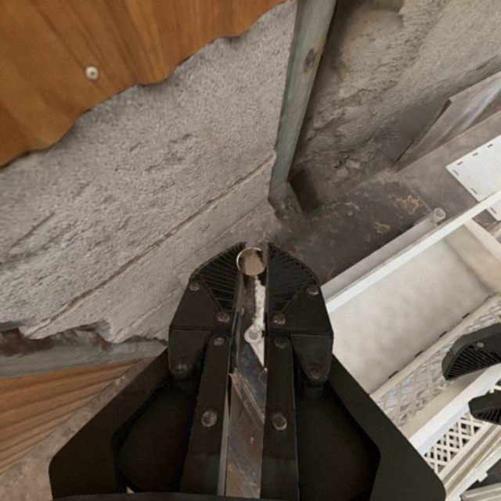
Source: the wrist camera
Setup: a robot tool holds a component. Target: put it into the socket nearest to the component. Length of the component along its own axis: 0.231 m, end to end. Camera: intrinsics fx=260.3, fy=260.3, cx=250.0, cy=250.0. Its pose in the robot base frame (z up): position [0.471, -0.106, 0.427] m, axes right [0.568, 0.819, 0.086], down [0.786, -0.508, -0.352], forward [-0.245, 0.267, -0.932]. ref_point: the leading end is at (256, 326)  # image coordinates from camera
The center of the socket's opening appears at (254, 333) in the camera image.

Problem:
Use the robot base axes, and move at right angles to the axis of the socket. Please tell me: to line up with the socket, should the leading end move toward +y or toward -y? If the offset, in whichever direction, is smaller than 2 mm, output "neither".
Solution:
-y
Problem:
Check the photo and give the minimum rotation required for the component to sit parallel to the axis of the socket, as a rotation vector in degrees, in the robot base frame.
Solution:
[-4, 7, 0]
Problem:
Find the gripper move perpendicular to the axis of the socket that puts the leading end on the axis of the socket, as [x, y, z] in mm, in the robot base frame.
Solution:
[5.8, -6.7, 0.0]
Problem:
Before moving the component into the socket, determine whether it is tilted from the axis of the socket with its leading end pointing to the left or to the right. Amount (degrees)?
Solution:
7 degrees right
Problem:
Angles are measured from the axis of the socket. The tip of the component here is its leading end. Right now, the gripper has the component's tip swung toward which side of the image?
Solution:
Right
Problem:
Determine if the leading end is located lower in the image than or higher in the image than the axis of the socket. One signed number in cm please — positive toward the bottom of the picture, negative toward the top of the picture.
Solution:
-0.85
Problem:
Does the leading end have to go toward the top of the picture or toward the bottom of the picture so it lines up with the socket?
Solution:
down
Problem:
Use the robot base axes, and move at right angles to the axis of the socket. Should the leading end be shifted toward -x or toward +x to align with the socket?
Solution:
+x
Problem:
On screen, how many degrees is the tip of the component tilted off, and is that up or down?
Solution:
3°, down
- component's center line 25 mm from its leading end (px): (256, 323)
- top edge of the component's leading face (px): (256, 320)
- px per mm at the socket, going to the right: 0.7
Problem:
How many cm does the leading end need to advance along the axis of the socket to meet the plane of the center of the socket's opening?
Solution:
Unclear when looking along the axis: about 0.00 to 3.00 cm. A side view would settle it.
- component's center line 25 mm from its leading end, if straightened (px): (258, 325)
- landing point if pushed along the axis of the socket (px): (255, 327)
